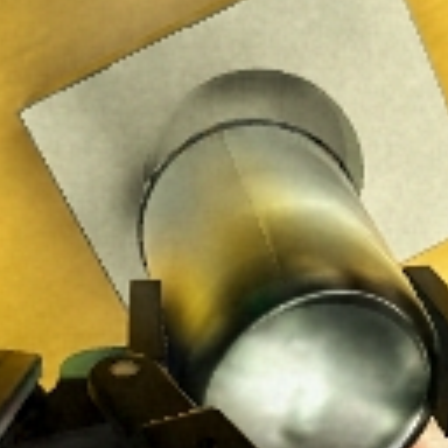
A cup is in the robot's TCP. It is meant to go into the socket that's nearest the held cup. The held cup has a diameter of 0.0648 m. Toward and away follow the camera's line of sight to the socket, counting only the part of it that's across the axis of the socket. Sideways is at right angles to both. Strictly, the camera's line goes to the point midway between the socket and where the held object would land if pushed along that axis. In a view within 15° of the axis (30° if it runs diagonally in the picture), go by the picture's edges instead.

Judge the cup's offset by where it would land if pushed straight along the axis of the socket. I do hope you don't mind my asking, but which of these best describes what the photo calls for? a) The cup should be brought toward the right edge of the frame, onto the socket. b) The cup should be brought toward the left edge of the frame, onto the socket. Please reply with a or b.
a

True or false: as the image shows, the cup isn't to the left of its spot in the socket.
False

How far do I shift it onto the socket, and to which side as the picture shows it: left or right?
8.0 mm to the right

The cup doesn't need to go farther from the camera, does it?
No, it doesn't.

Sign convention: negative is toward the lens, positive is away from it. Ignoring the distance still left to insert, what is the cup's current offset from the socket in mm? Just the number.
4.9

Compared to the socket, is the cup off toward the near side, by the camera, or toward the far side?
Toward the far side, 4.9 mm.
